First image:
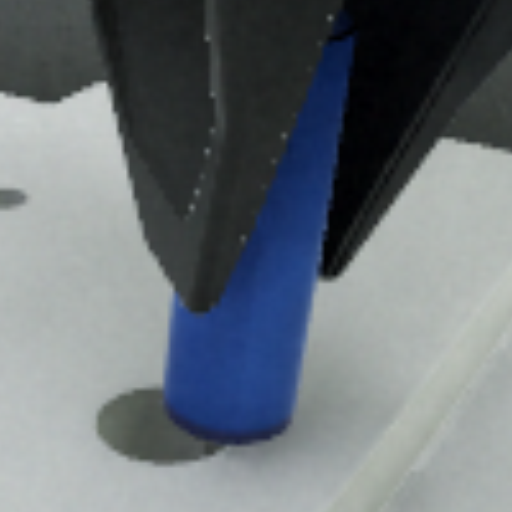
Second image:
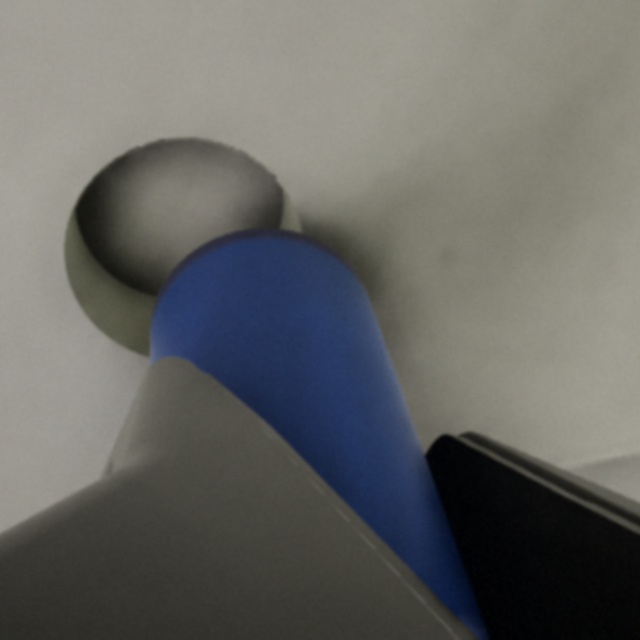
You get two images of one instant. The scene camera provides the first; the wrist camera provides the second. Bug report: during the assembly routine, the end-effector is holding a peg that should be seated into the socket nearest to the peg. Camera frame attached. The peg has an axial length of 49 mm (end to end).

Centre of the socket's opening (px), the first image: (165, 422)
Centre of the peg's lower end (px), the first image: (228, 406)
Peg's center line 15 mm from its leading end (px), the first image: (241, 301)
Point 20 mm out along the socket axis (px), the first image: (169, 274)
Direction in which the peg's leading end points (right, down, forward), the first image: [-0.10, 0.90, 0.42]
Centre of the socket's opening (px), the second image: (186, 252)
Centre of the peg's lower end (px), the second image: (262, 327)
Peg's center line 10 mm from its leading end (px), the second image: (273, 392)
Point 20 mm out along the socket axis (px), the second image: (197, 356)
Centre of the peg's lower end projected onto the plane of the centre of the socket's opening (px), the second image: (260, 318)
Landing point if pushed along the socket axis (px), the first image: (227, 420)
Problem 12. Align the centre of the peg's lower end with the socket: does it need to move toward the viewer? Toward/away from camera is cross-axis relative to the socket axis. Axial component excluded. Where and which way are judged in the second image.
Yes
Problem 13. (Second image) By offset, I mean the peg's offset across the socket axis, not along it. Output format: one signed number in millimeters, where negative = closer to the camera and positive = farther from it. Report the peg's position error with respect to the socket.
6
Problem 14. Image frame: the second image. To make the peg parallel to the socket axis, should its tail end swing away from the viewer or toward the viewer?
Toward
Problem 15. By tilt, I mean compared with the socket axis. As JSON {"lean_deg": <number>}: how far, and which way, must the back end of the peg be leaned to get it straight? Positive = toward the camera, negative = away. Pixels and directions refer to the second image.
{"lean_deg": 4.5}
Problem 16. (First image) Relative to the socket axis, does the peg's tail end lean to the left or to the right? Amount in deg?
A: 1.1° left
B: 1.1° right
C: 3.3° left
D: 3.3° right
D
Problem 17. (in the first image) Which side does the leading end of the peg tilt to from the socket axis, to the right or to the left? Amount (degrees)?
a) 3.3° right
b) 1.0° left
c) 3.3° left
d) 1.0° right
c
